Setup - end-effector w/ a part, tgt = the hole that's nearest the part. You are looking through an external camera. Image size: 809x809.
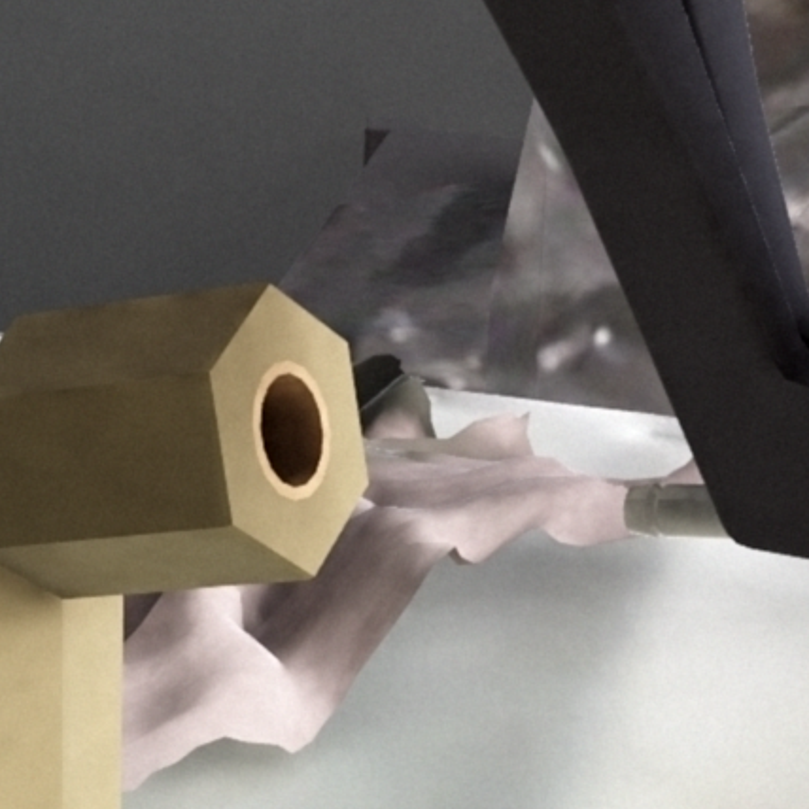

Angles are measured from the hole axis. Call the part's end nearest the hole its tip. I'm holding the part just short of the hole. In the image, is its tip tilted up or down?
Up

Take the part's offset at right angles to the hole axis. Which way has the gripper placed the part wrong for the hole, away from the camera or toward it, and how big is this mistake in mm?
Away from the camera, 9.2 mm.

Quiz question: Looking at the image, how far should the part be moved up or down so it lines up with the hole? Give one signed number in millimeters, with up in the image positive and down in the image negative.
+8.7 mm
